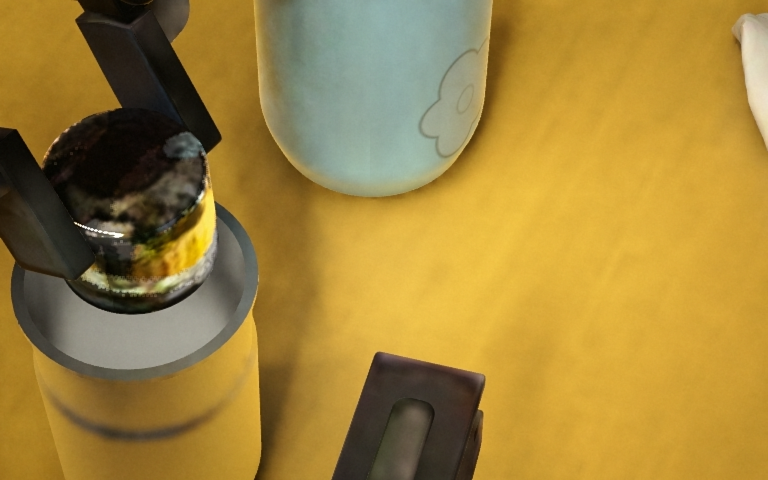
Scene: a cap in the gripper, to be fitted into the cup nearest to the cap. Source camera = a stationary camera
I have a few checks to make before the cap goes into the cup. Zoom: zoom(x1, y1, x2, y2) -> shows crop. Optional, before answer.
zoom(0, 40, 440, 480)
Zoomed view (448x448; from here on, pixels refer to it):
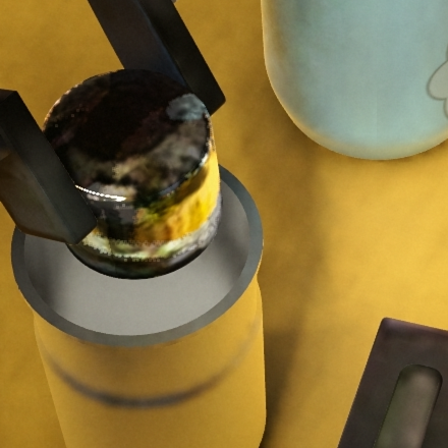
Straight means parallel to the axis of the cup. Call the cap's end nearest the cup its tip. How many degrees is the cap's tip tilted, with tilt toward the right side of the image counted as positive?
2°
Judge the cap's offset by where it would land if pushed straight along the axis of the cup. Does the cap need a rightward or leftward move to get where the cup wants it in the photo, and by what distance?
Leftward, 2 mm
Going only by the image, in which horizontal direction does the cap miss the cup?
Rightward
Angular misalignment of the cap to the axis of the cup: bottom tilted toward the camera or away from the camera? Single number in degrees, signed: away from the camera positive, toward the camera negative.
2
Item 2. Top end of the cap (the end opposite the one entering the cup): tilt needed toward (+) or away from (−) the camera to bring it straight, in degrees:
-2°
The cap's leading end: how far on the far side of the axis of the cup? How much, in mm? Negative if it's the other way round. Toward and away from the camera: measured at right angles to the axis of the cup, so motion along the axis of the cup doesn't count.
3
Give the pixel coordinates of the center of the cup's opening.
(137, 243)
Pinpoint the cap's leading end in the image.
(141, 212)
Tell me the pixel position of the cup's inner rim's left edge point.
(24, 261)
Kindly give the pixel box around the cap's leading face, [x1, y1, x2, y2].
[59, 147, 223, 280]
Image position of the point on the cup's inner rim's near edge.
(152, 336)
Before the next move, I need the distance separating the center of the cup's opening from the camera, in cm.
43.1 cm
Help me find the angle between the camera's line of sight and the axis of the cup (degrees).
37°
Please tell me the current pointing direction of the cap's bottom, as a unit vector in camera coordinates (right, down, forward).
[0.02, 0.57, 0.82]
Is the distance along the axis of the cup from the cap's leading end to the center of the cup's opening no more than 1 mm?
No
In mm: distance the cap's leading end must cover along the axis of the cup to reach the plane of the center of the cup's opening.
7 mm
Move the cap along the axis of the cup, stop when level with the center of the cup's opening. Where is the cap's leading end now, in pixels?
(144, 231)
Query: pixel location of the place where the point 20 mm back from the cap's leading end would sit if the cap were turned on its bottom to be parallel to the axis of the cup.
(132, 157)
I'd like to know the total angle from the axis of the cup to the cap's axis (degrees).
3°
